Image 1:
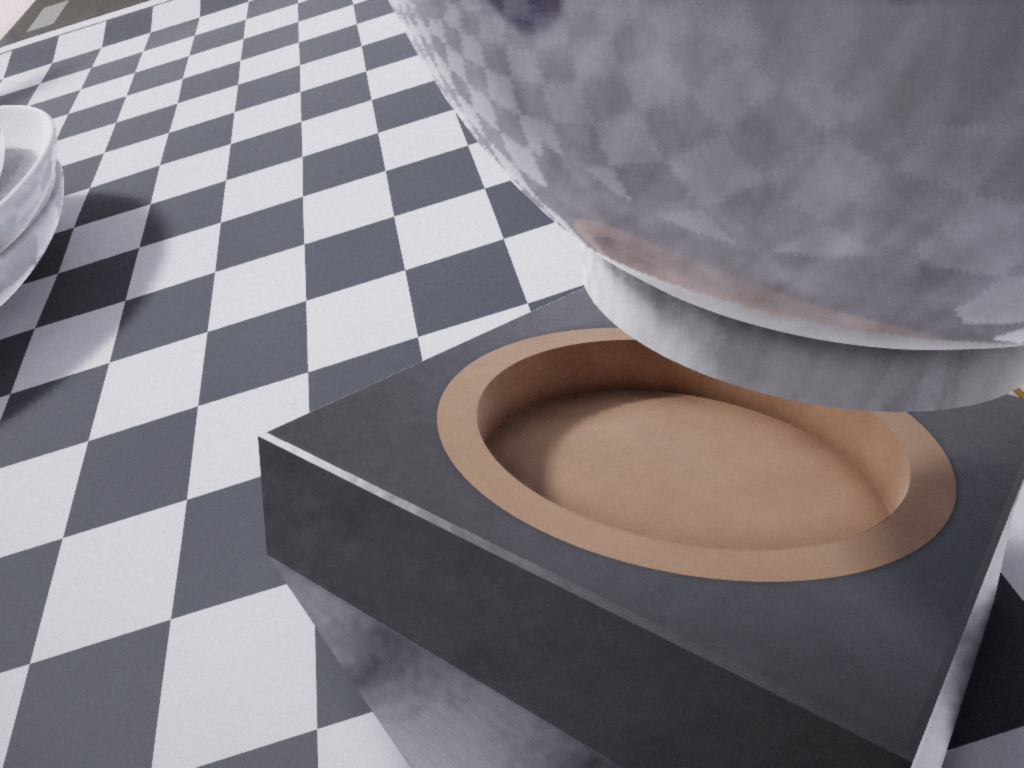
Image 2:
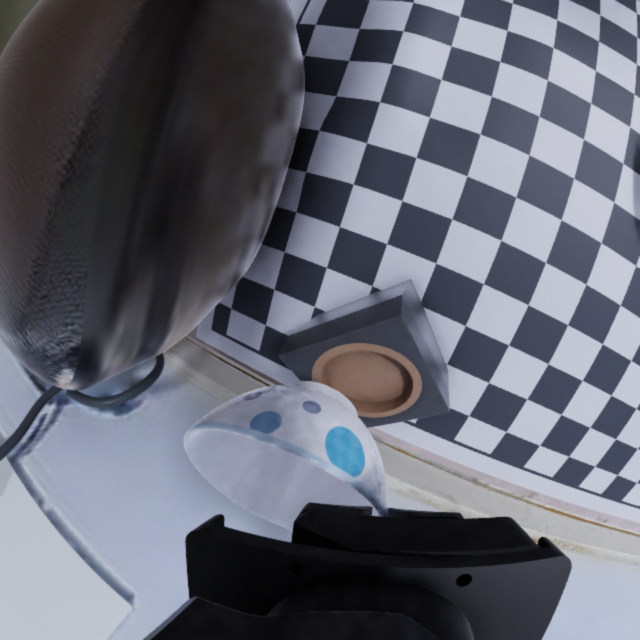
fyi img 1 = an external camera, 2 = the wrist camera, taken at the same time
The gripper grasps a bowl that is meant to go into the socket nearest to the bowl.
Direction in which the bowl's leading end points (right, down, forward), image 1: [-0.06, 0.84, 0.54]
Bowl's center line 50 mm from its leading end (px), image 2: [288, 474]
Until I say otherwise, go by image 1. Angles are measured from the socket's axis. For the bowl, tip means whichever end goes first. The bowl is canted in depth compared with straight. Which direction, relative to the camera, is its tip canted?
Away from the camera
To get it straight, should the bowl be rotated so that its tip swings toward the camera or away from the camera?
Toward the camera
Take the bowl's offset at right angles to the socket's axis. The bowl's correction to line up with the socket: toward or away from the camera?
Away
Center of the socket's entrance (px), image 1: [686, 422]
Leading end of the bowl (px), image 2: [319, 409]
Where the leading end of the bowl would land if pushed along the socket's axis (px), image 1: [751, 520]
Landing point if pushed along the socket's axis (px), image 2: [329, 373]
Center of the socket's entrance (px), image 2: [365, 384]
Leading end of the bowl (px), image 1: [800, 289]
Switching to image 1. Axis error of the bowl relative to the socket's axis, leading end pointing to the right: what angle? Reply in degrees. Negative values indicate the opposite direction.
-2
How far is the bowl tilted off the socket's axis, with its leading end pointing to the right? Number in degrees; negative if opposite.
-2
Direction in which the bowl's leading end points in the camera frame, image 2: [0.34, -0.55, 0.76]
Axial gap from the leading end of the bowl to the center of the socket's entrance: 32.4 mm
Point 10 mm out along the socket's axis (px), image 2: [364, 395]
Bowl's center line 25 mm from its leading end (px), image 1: [858, 68]
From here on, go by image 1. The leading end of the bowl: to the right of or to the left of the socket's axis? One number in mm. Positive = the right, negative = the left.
11.5
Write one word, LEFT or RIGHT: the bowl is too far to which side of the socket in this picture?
RIGHT
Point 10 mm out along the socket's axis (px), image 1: [695, 365]
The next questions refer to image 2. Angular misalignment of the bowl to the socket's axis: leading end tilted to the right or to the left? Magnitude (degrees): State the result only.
Right, 7°
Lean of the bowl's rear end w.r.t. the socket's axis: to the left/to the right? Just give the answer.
Left
